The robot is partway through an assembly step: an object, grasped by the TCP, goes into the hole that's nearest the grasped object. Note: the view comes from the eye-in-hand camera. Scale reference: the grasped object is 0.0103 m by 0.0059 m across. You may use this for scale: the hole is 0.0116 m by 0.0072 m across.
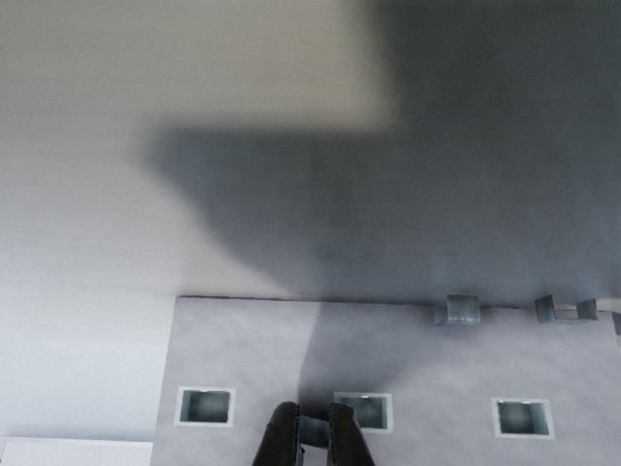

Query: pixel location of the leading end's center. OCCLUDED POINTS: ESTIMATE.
(312, 431)
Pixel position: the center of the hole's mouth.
(363, 412)
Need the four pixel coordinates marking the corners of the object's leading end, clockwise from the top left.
(294, 413), (335, 423), (331, 450), (288, 440)
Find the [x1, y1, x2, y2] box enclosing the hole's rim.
[339, 395, 387, 429]
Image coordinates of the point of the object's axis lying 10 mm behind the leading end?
(312, 433)
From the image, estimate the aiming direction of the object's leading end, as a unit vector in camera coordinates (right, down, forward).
[-0.01, 0.38, 0.92]
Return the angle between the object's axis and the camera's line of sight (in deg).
2°
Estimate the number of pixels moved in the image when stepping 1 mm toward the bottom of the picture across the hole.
4.5
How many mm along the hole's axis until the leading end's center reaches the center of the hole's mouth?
Hard to tell when looking along the axis: probably 0 to 5 mm. A side view would help.
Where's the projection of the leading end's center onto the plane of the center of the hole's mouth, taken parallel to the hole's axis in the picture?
(312, 431)
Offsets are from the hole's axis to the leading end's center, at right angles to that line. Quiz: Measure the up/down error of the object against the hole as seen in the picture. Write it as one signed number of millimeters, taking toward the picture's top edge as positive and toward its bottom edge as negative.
-4.3 mm
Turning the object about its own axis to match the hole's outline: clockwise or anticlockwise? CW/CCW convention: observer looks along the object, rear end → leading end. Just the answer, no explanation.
Anticlockwise
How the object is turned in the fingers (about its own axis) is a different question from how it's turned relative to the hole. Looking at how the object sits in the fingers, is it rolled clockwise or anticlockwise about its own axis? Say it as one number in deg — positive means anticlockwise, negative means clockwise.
-11
